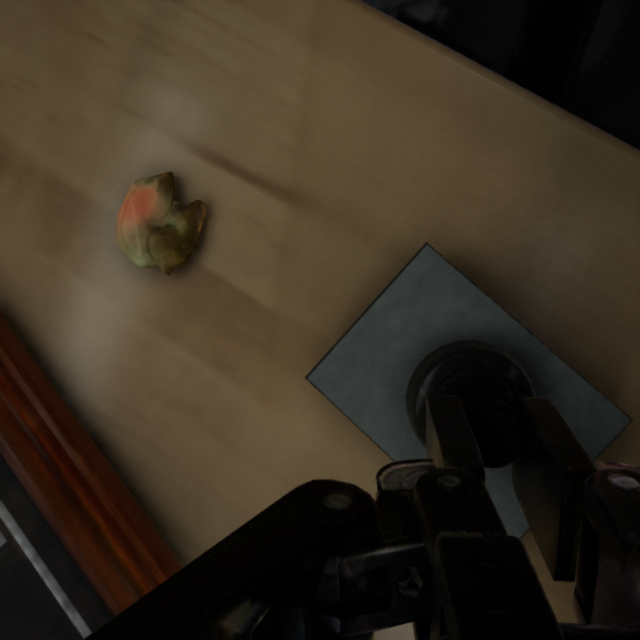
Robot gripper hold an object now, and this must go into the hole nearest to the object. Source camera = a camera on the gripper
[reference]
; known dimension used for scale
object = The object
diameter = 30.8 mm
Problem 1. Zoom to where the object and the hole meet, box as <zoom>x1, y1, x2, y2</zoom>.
<zoom>310, 250, 590, 530</zoom>
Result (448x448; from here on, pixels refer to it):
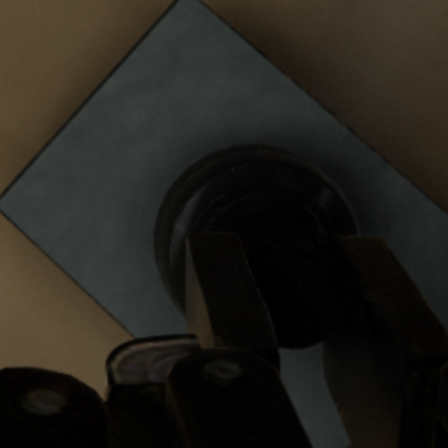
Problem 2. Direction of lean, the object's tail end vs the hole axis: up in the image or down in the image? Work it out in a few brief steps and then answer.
Leading end at (251, 240)
30 mm back along its center line: (288, 293)
If it were straight, that would be at (252, 247)
The difference has a component of 45.9 px down in the image
At about 7.56 px/mm, that's 45.9 / 7.56 = 6.1 mm
Its tail end leans asin(6.1 / 30) = 12° that way, so its leading end points up in the image
Answer: Down
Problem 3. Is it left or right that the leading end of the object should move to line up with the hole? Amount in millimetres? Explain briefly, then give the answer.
Leading end at (251, 240), hole at (257, 248)
Gap along the axis ≈ 4.0 mm
Pushed straight in, it lands at (251, 239)
Its miss has a component of 6.0 px left
Scale that way ≈ 6.34 px/mm
Offset = 6.0 / 6.34 = 0.9 mm
Answer: Right, 0.9 mm
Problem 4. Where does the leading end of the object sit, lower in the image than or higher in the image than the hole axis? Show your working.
Leading end at (251, 240), hole at (257, 248)
Gap along the axis ≈ 4.0 mm
Pushed straight in, it lands at (251, 239)
Its miss has a component of 8.5 px up in the image
Scale that way ≈ 6.25 px/mm
Offset = 8.5 / 6.25 = 1.4 mm
Answer: Higher
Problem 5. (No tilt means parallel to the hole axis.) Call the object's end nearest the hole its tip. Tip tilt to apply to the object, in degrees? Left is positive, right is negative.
-9°
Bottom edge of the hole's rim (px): (259, 351)
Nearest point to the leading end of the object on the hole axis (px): (258, 249)
